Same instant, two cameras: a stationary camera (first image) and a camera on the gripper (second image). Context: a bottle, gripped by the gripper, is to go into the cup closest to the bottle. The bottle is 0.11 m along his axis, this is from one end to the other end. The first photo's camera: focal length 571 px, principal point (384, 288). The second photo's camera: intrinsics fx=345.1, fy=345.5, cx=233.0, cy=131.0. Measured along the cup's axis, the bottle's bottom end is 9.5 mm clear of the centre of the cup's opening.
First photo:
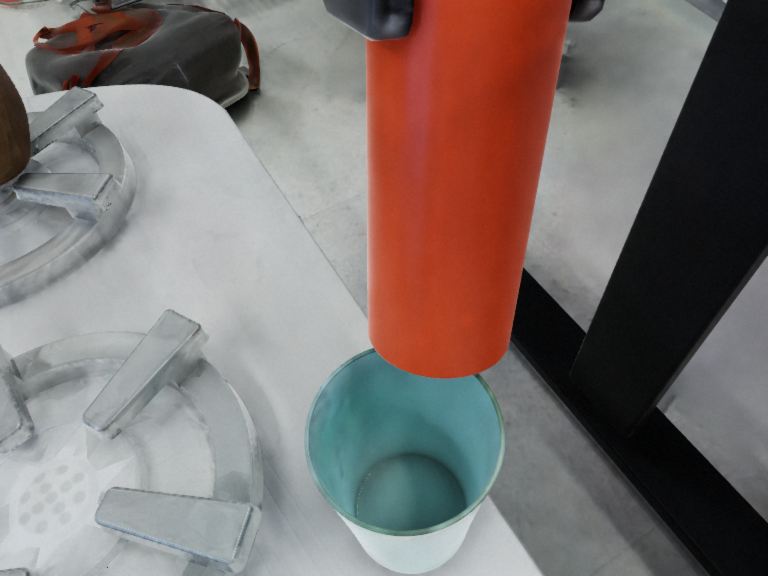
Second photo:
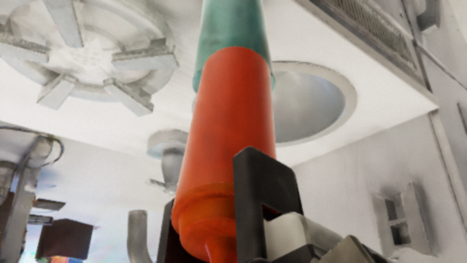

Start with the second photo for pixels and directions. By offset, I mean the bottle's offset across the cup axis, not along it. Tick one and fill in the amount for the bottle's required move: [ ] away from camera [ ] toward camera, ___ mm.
Away from camera, 22.3 mm

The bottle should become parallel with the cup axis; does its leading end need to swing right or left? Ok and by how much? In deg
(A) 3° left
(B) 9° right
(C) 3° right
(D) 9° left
A

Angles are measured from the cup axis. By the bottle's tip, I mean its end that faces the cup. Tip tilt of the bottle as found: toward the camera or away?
As found, the tip is tilted 20° away from the camera.

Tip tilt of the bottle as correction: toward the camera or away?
As correction, the tip should be tilted 20° toward the camera.

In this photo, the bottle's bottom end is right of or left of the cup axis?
Right

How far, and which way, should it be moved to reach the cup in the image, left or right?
1.3 mm left
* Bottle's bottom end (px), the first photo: (437, 332)
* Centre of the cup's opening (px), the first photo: (403, 429)
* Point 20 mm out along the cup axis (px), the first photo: (400, 390)
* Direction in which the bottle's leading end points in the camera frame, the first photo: [-0.02, 0.83, 0.55]
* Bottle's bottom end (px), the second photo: (236, 76)
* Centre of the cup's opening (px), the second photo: (233, 86)
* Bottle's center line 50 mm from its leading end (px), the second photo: (231, 147)
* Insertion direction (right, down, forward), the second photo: [-0.01, -0.89, 0.46]
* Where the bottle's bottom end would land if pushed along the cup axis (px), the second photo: (236, 61)
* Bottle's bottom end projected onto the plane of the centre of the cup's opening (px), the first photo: (437, 352)
